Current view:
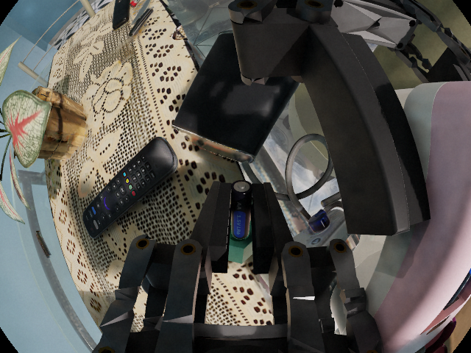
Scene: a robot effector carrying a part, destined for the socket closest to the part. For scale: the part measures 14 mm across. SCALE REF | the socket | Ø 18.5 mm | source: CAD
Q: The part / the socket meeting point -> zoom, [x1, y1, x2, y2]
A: [210, 170, 310, 270]
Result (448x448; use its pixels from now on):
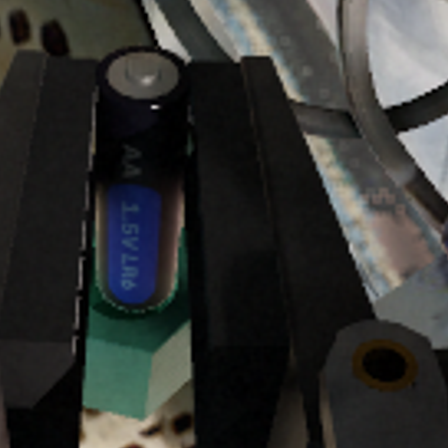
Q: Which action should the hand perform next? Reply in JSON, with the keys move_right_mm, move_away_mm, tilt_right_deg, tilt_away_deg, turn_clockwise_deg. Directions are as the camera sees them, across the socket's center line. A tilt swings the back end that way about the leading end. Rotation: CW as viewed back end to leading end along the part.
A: {"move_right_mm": -1.6, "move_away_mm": 2.2, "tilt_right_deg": 2, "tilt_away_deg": -3, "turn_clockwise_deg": 0}
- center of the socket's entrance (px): (127,277)
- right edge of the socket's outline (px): (177,281)
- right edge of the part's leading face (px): (175,283)
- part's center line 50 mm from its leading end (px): (143,67)
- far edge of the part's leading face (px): (138,250)
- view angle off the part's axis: 36°
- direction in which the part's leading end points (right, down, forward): [0.00, 0.80, 0.61]
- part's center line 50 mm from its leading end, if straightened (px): (152,82)
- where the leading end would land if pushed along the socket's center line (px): (135,288)
